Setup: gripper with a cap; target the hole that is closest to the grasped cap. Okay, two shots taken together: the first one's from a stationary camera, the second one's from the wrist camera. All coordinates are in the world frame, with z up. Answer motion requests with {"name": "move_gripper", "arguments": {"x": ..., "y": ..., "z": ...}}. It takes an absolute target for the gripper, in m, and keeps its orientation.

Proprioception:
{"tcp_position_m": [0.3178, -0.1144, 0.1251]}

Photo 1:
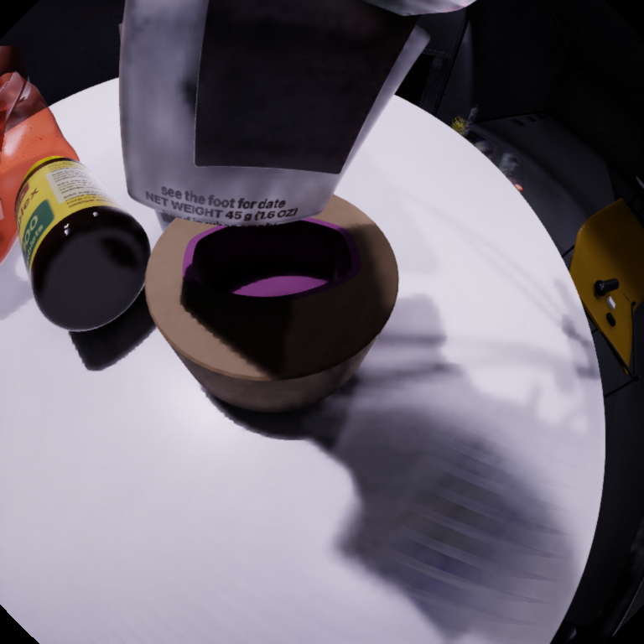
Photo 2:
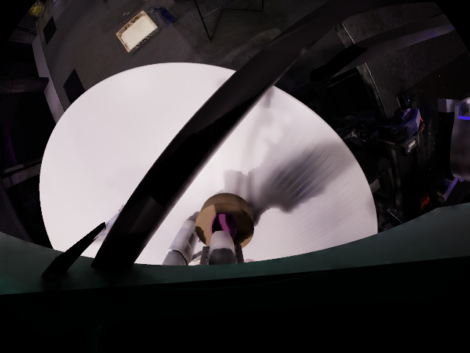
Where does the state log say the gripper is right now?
[0.3178, -0.1144, 0.1251]
